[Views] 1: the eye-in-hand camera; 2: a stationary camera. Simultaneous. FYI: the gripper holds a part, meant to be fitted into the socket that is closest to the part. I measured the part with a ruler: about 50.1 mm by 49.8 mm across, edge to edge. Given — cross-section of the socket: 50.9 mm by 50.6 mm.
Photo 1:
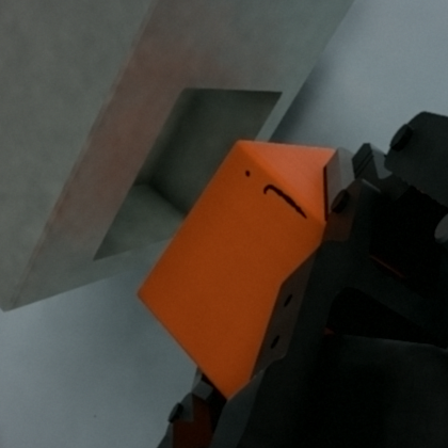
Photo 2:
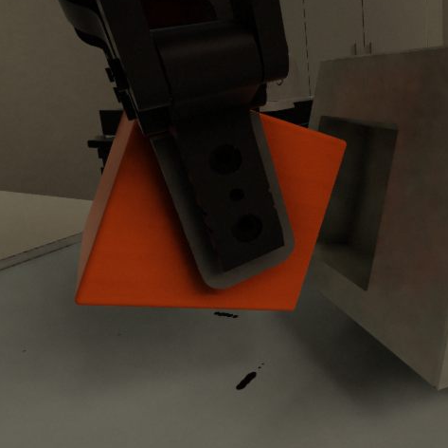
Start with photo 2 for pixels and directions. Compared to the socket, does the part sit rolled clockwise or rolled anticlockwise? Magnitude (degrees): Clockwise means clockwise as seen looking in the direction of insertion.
2° clockwise
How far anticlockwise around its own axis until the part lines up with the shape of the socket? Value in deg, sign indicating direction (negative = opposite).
2
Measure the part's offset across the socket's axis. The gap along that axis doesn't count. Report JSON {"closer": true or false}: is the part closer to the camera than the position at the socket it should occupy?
{"closer": false}
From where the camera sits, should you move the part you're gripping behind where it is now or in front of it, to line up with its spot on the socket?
In front
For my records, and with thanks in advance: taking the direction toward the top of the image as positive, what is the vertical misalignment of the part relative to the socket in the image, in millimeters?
-5.7 mm
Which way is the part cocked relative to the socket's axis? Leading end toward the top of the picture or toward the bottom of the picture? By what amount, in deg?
7° down
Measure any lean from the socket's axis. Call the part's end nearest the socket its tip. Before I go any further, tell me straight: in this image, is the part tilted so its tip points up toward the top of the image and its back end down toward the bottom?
No
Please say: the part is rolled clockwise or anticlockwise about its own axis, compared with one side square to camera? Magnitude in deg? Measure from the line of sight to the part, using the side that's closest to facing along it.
10° clockwise
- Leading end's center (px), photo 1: (238, 216)
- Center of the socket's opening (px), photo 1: (193, 171)
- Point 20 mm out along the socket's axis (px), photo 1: (248, 218)
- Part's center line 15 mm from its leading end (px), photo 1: (275, 253)
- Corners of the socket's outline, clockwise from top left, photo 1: (183, 87), (283, 91), (200, 229), (91, 261)
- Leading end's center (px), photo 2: (290, 204)
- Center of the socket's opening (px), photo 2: (340, 191)
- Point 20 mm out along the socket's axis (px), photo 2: (285, 186)
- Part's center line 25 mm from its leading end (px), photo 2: (211, 189)
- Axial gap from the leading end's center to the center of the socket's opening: 15.1 mm
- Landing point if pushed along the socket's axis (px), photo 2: (330, 207)
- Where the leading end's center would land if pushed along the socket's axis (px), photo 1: (198, 182)
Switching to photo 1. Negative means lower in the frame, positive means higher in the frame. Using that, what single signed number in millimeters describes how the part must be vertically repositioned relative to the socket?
+1.4 mm
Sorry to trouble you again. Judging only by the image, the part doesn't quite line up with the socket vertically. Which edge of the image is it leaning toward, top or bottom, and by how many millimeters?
Bottom, 1.4 mm
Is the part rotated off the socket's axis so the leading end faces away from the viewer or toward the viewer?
Away
